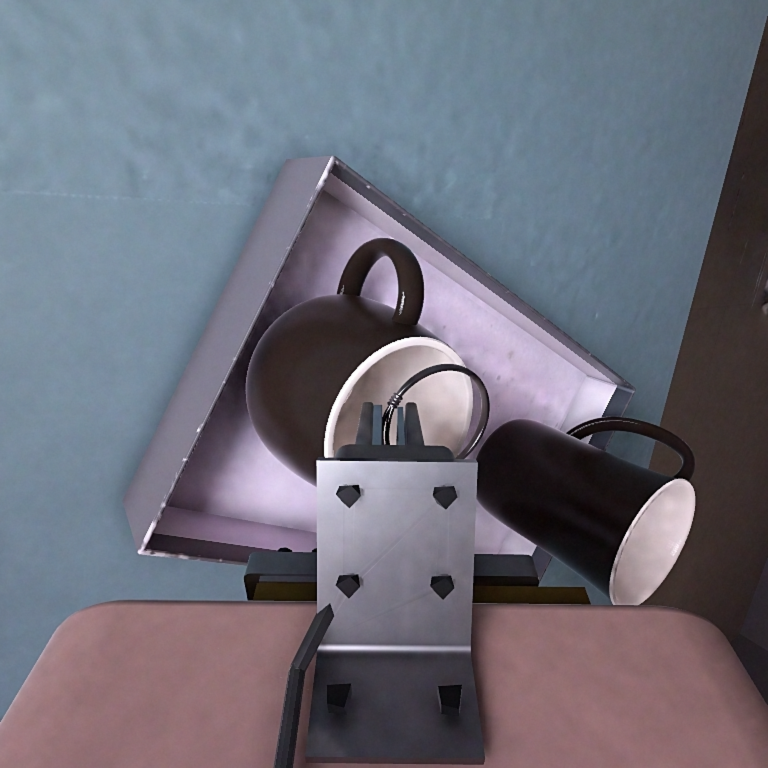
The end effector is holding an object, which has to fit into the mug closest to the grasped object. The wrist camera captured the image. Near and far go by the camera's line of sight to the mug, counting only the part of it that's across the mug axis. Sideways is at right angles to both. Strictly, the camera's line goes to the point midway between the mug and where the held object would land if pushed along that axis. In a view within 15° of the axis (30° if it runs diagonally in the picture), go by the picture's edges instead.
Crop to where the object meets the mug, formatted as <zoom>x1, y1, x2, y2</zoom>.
<zoom>190, 210, 570, 590</zoom>
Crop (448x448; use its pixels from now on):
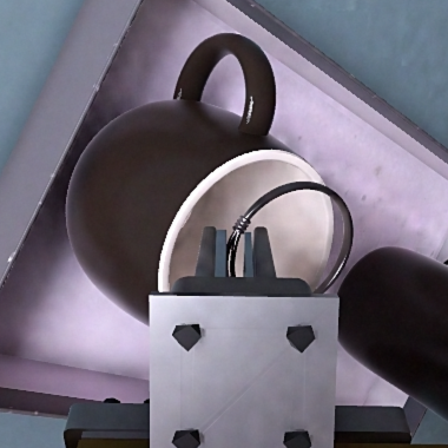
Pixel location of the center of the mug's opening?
(255, 256)
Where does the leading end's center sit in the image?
(286, 248)
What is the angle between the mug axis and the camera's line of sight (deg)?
45°
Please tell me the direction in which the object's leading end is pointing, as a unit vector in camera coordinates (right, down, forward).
[-0.45, -0.37, 0.82]
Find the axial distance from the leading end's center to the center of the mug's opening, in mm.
10.4 mm
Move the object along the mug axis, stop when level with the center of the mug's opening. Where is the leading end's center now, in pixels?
(265, 237)
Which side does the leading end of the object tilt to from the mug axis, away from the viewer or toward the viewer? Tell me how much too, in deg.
away, 6°
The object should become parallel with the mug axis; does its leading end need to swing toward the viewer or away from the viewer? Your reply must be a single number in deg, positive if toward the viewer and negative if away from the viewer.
6
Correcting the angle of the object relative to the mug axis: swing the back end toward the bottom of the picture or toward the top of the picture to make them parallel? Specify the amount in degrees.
up, 7°
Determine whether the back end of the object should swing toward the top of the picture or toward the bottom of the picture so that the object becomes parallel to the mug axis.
up
